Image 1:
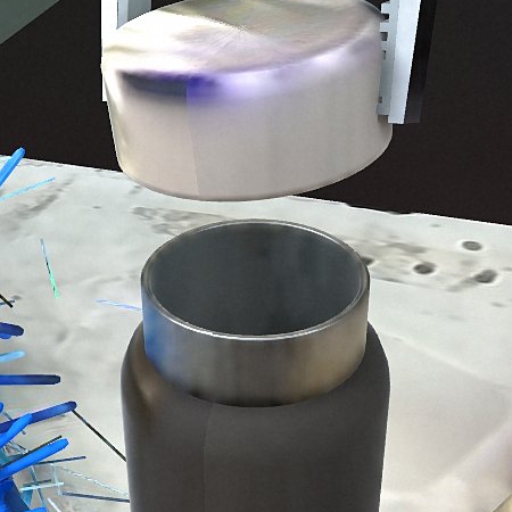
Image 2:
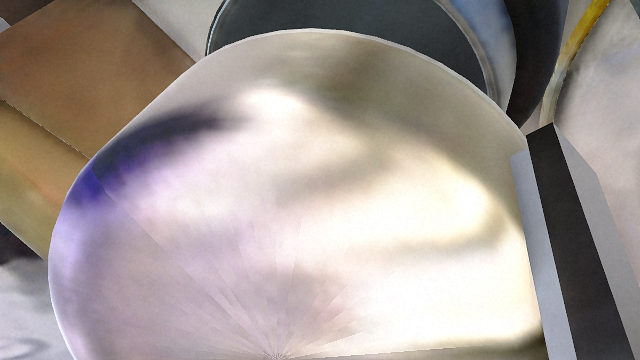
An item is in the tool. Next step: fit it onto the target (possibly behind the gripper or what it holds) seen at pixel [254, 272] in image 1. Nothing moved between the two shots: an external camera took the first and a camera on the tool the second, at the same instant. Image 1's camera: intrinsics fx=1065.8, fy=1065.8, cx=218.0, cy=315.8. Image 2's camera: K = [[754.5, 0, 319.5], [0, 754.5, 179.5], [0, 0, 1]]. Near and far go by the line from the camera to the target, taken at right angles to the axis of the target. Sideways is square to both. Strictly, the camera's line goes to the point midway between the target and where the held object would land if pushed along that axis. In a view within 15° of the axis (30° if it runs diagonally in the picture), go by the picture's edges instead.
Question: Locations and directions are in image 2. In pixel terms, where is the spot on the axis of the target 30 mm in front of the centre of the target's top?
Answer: (287, 194)
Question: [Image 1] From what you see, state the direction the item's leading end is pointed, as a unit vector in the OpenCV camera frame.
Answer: [0.11, 0.83, 0.55]
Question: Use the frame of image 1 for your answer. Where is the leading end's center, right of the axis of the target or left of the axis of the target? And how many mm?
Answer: 0.5 mm left
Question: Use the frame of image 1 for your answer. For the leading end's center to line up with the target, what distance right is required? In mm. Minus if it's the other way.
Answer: 0.5
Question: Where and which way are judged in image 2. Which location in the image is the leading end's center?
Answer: (334, 237)
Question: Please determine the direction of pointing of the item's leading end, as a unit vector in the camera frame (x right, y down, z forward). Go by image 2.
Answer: [0.28, -0.51, 0.82]
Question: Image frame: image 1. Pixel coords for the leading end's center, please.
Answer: (253, 137)
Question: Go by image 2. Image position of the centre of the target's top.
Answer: (343, 103)
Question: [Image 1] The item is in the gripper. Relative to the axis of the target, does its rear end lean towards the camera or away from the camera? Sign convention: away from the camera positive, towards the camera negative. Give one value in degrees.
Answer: 0
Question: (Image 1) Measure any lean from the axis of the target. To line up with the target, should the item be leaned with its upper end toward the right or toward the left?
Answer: Its upper end should be leaned toward the right.
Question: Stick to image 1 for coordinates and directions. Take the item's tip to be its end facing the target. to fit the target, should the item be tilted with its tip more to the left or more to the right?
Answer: left
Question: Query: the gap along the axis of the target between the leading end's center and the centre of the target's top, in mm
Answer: 33.5
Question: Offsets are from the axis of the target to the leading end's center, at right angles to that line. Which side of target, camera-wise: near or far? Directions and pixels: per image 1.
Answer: Far.
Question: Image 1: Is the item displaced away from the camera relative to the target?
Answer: Yes
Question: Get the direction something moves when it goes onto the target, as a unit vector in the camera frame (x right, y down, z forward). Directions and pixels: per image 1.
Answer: [0.02, 0.83, 0.56]
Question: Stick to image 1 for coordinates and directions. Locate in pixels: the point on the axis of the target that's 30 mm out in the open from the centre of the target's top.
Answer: (255, 167)
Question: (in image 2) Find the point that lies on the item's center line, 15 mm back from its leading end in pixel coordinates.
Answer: (306, 297)
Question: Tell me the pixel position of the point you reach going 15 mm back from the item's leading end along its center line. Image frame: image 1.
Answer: (247, 79)
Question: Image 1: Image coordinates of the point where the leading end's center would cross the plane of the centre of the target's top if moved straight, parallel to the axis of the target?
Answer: (253, 253)
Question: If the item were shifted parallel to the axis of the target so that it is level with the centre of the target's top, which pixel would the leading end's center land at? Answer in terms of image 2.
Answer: (388, 127)
